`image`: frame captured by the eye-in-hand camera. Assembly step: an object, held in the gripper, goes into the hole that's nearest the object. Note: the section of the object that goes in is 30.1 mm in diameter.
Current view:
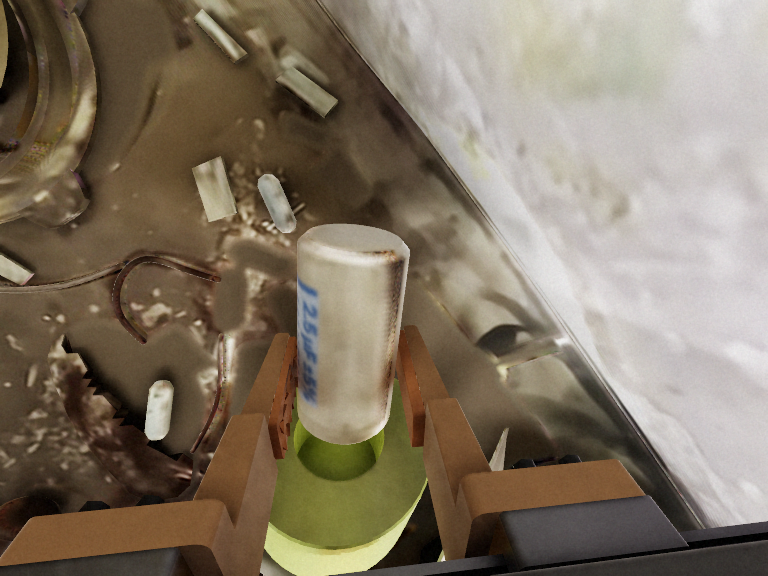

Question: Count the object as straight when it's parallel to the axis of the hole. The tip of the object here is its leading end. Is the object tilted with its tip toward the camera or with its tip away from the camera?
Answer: It's tilted 15° with its tip toward the camera.

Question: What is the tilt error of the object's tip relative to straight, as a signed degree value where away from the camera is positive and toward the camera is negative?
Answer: -15°
